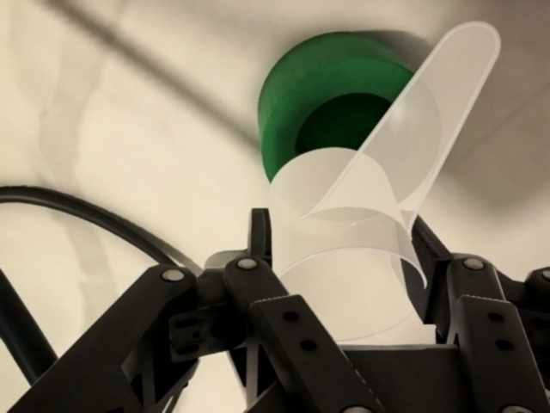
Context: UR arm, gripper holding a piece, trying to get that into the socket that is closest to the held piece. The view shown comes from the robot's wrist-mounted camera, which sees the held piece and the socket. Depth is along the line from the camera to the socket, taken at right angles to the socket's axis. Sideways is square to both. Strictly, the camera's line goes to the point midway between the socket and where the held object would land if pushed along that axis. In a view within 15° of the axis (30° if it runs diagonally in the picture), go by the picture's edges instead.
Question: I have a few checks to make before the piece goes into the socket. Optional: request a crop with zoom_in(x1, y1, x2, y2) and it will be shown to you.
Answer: zoom_in(170, 0, 480, 310)
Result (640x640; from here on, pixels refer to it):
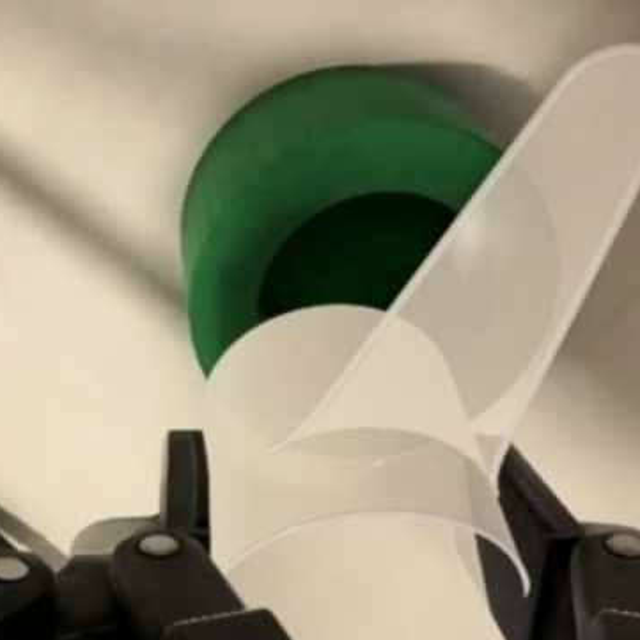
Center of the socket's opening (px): [375, 307]
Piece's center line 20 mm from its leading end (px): [338, 478]
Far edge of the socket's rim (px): [408, 399]
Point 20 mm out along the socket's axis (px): [399, 358]
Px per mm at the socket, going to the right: 5.2
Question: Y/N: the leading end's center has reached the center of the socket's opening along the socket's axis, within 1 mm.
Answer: No
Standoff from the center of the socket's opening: 22.9 mm
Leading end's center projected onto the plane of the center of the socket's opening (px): [304, 334]
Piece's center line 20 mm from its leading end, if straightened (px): [344, 461]
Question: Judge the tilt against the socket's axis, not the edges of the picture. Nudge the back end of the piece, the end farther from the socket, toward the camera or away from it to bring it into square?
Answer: Toward the camera
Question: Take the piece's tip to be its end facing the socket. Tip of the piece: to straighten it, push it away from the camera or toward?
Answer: Away
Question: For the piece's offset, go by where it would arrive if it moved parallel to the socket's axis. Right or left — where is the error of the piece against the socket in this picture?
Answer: Left
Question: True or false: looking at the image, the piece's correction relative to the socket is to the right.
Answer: True
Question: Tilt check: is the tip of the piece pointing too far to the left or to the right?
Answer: right
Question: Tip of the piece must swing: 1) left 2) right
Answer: 1
